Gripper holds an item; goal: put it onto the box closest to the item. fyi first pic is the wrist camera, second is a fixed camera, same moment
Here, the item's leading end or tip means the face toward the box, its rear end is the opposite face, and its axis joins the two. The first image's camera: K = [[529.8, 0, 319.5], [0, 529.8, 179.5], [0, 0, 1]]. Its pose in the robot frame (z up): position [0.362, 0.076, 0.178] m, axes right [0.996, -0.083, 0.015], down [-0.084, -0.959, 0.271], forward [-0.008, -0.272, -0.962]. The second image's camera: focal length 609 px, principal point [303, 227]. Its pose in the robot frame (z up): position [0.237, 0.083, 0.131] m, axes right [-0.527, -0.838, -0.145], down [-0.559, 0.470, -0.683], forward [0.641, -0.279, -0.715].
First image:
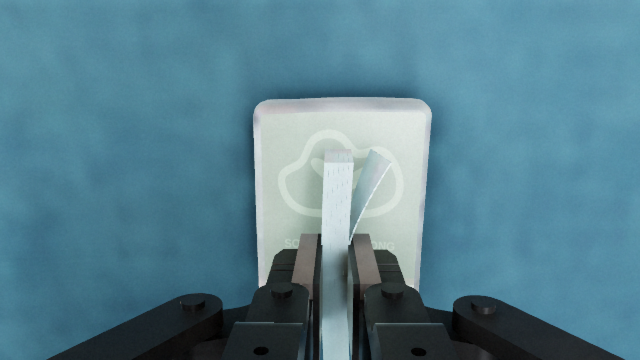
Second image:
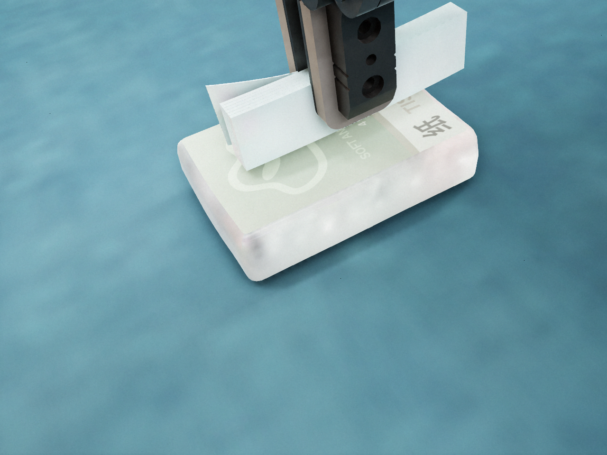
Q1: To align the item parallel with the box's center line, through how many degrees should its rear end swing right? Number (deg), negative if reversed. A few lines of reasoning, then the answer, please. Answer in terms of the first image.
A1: Leading end at [341, 264]
10 mm back along its center line: [342, 277]
If it were straight, that would be at [343, 278]
The difference has a component of 0.8 px left
At about 3.35 px/mm, that's 0.8 / 3.35 = 0.2 mm
Its rear end leans asin(0.2 / 10) = 1° that way, so its leading end points right
Answer: 1
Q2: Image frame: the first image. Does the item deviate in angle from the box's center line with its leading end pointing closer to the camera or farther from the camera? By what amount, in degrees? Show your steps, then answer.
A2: If it were straight, the item would be seen about 25° from end-on
It's seen about 24° from end-on
Its rear end leans 25 - 24 = 1° closer to the camera, so its leading end points farther from the camera
Answer: Farther, 1 degree
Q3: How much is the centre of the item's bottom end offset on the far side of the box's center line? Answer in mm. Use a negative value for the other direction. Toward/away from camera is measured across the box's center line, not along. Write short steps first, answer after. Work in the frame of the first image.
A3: The first image: leading end at [341, 264], box at [341, 227]
The second image: leading end at [351, 109], box at [319, 132]
Let g be the gap along the axis, d the offset away from the first image's camera, and s the offset to the right in the first image
s ≈ -1.7 mm
In the first image it looks 11.5 mm out along the axis: 0.36 g + 0.93 d + 0.01 s = 11.5
In the second image it looks 5.3 mm out along the axis: 0.8 g + 0.31 d + 0.52 s = 5.3
Solving: g = 3.4 mm, d = 11.0 mm
Answer: 11.0
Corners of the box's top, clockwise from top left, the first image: [258, 111], [426, 110], [414, 329], [265, 331]
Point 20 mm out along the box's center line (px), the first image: [345, 253]
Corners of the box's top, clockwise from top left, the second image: [178, 139], [379, 54], [474, 125], [240, 236]
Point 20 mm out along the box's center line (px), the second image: [310, 74]
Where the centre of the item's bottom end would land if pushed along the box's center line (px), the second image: [352, 118]
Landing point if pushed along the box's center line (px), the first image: [341, 259]
